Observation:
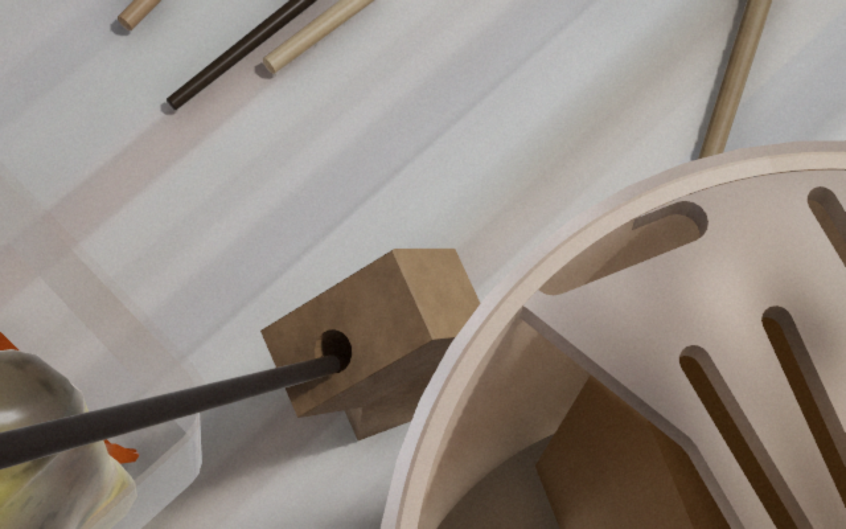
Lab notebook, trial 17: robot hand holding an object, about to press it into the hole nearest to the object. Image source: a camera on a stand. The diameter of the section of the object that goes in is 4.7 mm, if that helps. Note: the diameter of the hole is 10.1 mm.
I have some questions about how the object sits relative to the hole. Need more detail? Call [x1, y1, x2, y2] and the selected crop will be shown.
[230, 310, 370, 450]
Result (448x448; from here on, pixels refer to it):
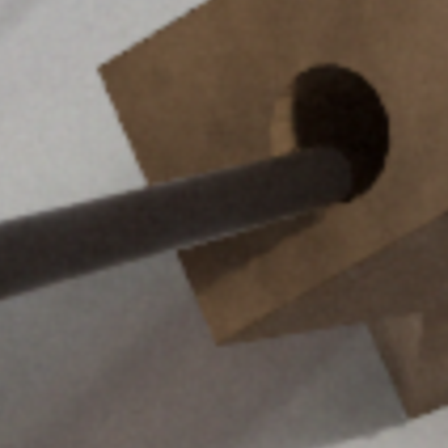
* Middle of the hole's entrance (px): [330, 134]
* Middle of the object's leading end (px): [328, 175]
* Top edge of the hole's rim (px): [322, 63]
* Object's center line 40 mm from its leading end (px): [42, 249]
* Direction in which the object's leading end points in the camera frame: [0.42, -0.07, 0.90]
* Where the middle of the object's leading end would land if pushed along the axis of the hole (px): [335, 174]
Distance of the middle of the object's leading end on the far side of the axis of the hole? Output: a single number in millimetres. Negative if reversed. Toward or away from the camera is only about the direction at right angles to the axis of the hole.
-0.1
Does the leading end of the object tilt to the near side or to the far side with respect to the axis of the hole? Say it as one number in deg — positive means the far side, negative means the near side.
4
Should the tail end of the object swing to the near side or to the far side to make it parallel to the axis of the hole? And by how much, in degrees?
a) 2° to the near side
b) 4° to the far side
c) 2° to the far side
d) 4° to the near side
b
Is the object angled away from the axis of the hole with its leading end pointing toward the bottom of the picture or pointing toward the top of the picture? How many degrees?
Up, 4°
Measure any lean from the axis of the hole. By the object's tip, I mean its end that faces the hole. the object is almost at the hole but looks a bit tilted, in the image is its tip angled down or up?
its tip is angled up.
